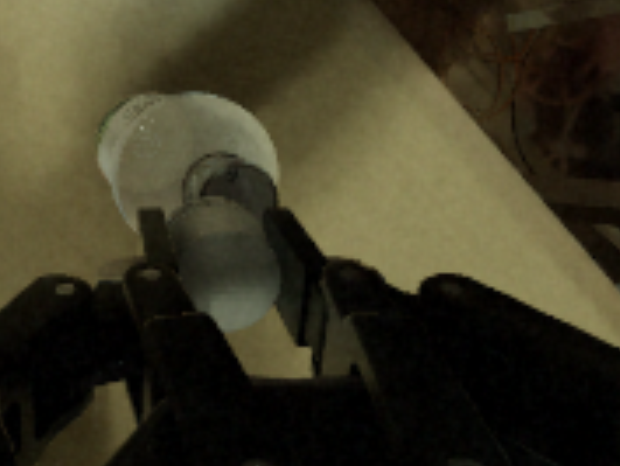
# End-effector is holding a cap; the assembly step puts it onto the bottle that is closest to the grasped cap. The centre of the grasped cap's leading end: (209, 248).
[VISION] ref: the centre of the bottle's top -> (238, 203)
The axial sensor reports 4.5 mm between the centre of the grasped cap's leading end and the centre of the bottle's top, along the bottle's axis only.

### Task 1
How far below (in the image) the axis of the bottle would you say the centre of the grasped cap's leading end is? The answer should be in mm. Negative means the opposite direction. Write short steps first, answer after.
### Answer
Leading end at (209, 248), bottle at (238, 203)
Gap along the axis ≈ 4.5 mm
Pushed straight on, it lands at (205, 244)
Its miss has a component of 40.5 px toward the bottom of the picture
Scale that way ≈ 3.21 px/mm
Offset = 40.5 / 3.21 = 12.6 mm
Answer: 12.6

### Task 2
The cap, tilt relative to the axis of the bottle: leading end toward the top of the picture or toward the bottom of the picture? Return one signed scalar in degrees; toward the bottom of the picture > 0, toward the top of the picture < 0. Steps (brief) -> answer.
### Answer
Leading end at (209, 248)
20 mm back along its center line: (223, 278)
If it were straight, that would be at (228, 268)
The difference has a component of 9.4 px toward the bottom of the picture
At about 3.67 px/mm, that's 9.4 / 3.67 = 2.6 mm
Its tail end leans asin(2.6 / 20) = 7° that way, so its leading end points toward the top of the picture
Answer: -7

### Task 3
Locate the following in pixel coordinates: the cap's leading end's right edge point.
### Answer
(263, 248)

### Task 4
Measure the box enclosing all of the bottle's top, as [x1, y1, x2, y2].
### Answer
[198, 162, 278, 243]

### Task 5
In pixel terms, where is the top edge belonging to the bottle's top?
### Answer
(239, 162)
